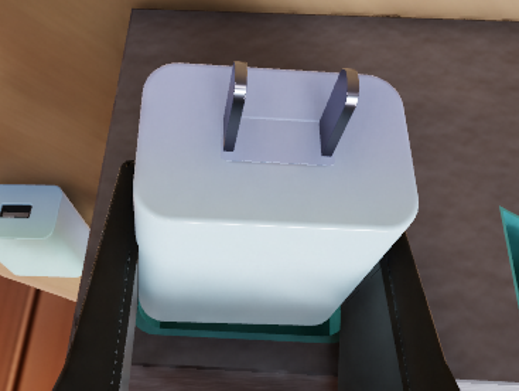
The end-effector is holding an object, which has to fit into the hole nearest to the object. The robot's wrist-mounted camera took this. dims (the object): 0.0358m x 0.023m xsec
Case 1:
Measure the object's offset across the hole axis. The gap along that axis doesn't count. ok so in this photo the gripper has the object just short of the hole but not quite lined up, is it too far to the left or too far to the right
too far to the left
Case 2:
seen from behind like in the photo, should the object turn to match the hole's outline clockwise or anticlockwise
clockwise
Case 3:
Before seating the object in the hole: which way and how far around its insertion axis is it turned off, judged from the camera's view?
counterclockwise 2.8°
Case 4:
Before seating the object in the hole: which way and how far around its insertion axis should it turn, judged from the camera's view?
clockwise 2.8°
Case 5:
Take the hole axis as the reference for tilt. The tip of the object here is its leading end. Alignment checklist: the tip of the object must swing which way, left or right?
right
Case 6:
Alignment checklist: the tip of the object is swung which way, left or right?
left
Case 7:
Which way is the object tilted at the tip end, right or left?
Left
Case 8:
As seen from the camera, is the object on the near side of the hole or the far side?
near
